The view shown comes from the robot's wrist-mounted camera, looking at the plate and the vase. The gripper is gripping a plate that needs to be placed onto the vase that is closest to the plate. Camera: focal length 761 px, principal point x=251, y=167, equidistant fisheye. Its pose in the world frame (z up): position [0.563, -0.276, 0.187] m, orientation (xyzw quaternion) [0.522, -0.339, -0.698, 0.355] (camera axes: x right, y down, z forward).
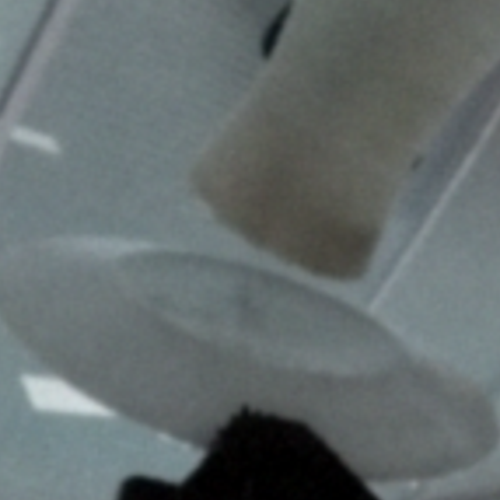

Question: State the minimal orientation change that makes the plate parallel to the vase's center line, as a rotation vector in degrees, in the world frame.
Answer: [-13, -5, 0]
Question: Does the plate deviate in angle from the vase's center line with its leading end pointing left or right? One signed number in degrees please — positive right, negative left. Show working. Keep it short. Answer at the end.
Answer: Leading end at x=261, y=305
10 mm back along its center line: x=250, y=336
If it were straight, that would be at x=244, y=332
The difference has a component of 7.5 px right
At about 3.36 px/mm, that's 7.5 / 3.36 = 2.2 mm
Its tail end leans asin(2.2 / 10) = 13° that way, so its leading end points left
Final answer: -13
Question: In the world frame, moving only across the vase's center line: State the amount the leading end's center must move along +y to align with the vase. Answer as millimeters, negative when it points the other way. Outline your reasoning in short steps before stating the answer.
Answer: Move right ≈ -9.0 mm, along [-0.02, -1.00, 0.00]
Move farther from the camera ≈ -1.1 mm, along [-1.00, 0.02, 0.00]
y: -9.0 × -1.0 + -1.1 × 0.02 = 9.0 mm
Final answer: 9.0
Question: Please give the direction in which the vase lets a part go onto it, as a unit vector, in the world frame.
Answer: [0.00, 0.00, -1.00]
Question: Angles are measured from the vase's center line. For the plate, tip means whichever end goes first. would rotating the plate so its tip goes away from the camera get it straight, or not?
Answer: no
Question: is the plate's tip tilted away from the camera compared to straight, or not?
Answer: yes
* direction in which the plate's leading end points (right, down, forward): [0.30, -0.95, -0.11]
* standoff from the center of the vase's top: 24.6 mm
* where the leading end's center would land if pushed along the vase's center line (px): x=303, y=237
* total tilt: 14°
